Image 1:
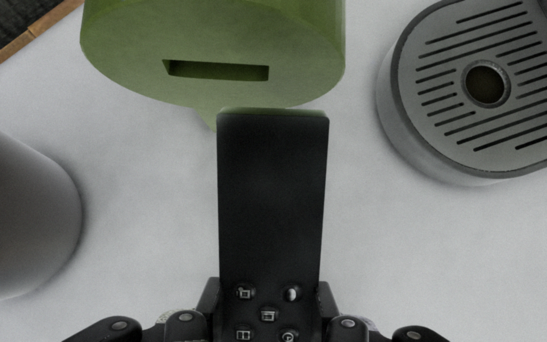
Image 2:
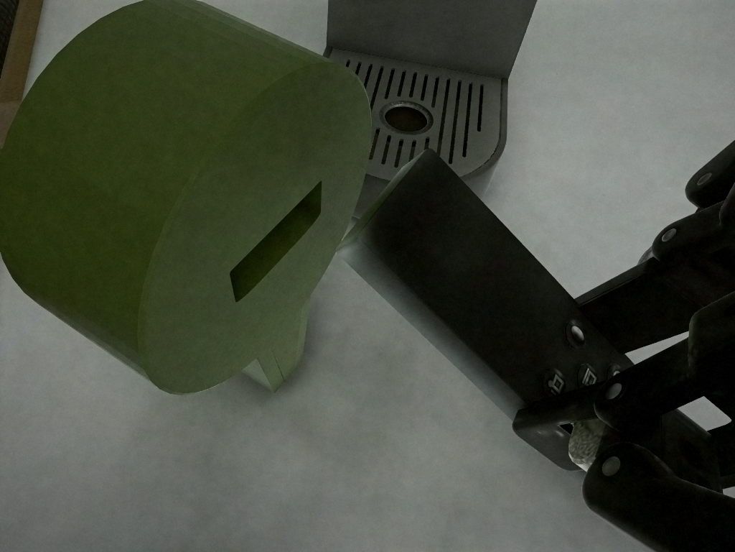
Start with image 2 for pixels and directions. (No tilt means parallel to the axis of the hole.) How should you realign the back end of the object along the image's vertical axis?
Tilt it up
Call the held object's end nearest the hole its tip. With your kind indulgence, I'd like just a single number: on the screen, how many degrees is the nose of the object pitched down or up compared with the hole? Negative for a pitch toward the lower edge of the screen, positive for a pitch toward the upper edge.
+16°
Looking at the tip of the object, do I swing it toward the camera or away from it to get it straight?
Away
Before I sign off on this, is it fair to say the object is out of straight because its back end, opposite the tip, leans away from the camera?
Yes
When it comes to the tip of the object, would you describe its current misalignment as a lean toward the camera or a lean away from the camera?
Toward
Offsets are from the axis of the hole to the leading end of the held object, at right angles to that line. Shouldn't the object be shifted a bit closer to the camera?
Yes
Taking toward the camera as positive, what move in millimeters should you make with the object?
4.8 mm
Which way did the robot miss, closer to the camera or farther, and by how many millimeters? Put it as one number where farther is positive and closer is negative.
+4.8 mm
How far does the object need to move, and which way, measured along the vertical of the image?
23.7 mm toward the bottom
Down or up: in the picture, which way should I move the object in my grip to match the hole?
down
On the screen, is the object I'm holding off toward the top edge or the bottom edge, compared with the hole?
top
